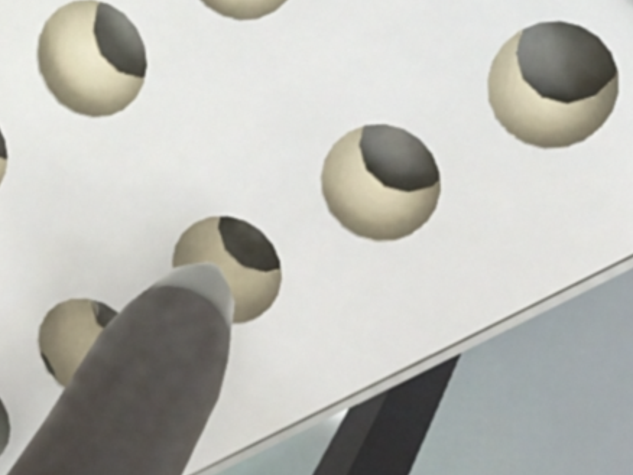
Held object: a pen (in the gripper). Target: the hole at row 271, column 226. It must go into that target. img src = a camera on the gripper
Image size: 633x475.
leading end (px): [209, 274]
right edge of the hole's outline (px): [282, 277]
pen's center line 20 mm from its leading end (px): [159, 364]
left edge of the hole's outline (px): [170, 264]
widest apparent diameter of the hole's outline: 116 px
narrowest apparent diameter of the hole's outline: 105 px
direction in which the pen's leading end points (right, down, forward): [0.25, -0.45, 0.86]
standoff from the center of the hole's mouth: 22.5 mm
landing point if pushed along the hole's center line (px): [272, 202]
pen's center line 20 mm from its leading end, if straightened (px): [138, 355]
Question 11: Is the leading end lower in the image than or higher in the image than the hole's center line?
higher
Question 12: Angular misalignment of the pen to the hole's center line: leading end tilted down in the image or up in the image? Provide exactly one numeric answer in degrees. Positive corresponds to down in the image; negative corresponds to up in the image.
-2
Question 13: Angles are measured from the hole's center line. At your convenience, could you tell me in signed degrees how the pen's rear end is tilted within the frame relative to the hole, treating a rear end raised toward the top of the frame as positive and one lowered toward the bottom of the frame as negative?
-2°
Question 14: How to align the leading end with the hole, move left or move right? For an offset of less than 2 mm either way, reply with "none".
left
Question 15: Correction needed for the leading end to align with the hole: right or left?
left
